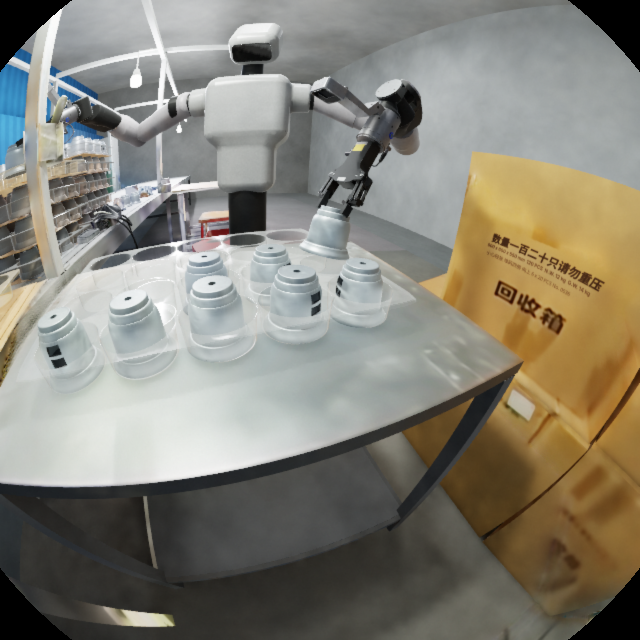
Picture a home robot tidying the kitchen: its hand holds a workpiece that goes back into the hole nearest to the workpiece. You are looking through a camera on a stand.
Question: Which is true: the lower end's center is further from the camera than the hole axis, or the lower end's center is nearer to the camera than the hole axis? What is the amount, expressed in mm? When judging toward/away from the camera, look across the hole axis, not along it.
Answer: Unclear from this view: somewhere between 11.0 mm nearer and 12.0 mm further. A closer look or another angle would help.

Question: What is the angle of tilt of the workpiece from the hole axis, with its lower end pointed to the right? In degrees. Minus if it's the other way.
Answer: -10

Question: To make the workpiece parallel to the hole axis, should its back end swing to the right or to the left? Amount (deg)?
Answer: 10° left

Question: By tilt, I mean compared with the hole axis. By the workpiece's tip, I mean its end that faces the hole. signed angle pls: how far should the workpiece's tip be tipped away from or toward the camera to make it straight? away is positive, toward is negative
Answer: +9°

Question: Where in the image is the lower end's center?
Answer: (324, 252)

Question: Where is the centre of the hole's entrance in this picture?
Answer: (328, 263)

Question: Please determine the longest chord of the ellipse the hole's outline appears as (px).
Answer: 56

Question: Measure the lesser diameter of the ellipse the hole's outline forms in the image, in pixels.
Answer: 19

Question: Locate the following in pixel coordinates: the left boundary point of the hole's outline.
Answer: (299, 261)

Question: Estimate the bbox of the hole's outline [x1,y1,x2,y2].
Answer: [300, 254, 355, 274]

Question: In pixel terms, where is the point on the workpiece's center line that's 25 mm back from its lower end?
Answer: (327, 239)

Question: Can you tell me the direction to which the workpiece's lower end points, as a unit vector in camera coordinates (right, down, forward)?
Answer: [-0.23, 0.90, 0.38]

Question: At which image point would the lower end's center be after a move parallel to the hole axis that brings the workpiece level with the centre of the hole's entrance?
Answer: (323, 262)

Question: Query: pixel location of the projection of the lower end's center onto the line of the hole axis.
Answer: (328, 253)
